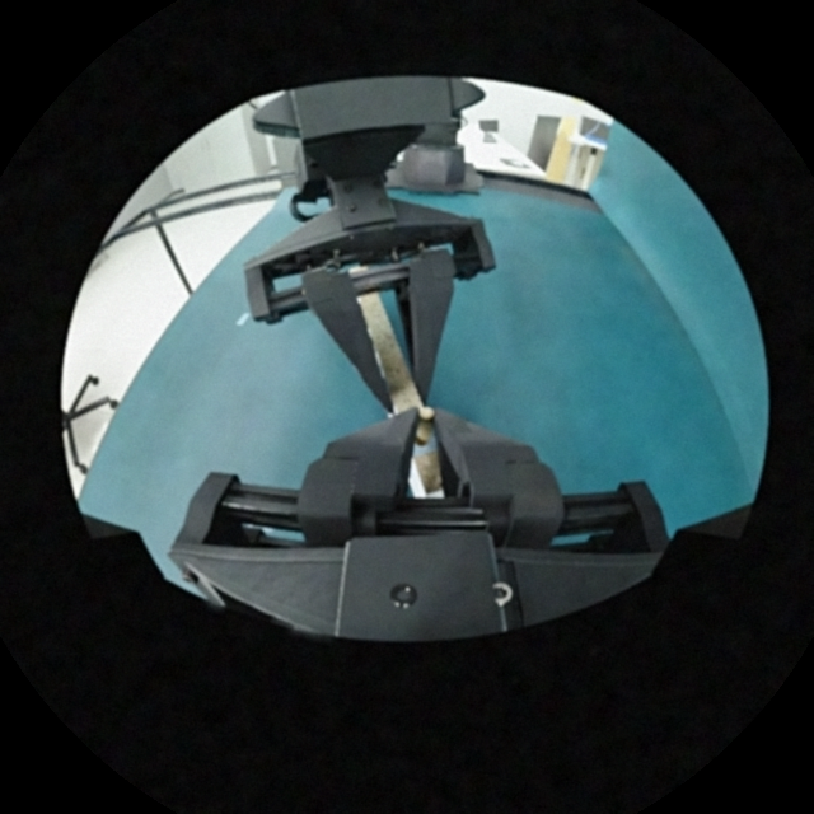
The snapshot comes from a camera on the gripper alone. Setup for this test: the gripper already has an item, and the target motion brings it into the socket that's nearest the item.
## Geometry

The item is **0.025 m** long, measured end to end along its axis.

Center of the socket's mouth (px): [421, 440]
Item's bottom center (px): [424, 435]
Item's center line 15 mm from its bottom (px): [426, 422]
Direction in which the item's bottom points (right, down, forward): [0.00, 0.53, 0.85]
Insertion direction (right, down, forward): [0.01, 0.54, 0.84]
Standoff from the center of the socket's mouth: 5.7 mm
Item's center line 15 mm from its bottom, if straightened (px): [425, 422]
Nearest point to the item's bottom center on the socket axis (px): [421, 436]
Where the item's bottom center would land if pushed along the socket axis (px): [424, 439]

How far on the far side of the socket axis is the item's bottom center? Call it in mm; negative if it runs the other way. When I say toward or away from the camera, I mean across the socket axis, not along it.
0.7
